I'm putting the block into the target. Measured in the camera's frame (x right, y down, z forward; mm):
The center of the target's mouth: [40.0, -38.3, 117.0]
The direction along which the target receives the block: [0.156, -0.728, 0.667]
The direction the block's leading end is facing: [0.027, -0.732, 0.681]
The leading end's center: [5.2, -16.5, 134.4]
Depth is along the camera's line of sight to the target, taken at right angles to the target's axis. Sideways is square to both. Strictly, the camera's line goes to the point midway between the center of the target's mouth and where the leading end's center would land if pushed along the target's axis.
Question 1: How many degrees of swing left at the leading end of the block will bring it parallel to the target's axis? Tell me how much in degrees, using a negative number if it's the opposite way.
-7
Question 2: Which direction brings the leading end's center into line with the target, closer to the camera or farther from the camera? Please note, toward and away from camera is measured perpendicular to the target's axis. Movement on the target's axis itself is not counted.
closer
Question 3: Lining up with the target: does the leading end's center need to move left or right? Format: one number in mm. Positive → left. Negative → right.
-35.7
